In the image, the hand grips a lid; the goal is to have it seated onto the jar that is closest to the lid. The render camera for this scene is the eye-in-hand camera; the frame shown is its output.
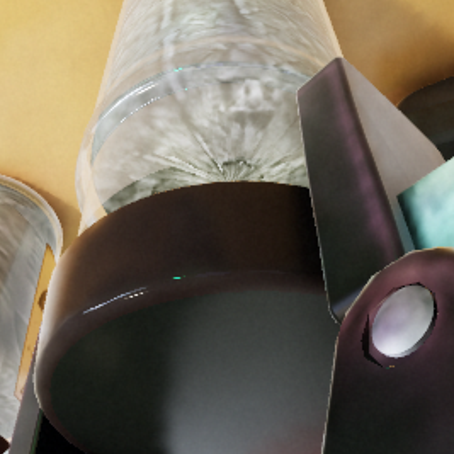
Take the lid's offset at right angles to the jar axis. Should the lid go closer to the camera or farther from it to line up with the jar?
Closer

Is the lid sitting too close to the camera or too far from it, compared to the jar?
Too far
